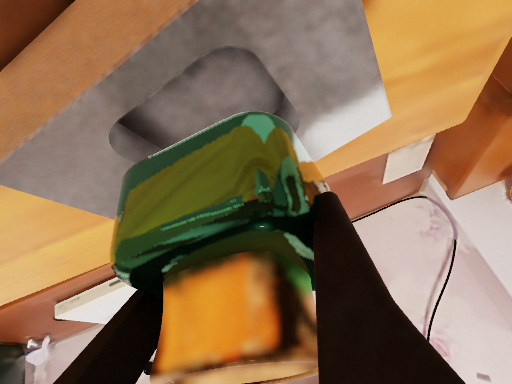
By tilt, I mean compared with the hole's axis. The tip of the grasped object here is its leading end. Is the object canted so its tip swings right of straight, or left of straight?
Right
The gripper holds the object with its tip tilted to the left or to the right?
The tip is tilted to the right.
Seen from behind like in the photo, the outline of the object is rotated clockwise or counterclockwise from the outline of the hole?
clockwise
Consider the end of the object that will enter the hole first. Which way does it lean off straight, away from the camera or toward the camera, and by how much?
Away from the camera, 6°
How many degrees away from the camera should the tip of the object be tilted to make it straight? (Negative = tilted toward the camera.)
-6°
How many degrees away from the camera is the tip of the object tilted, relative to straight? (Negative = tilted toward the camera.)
6°
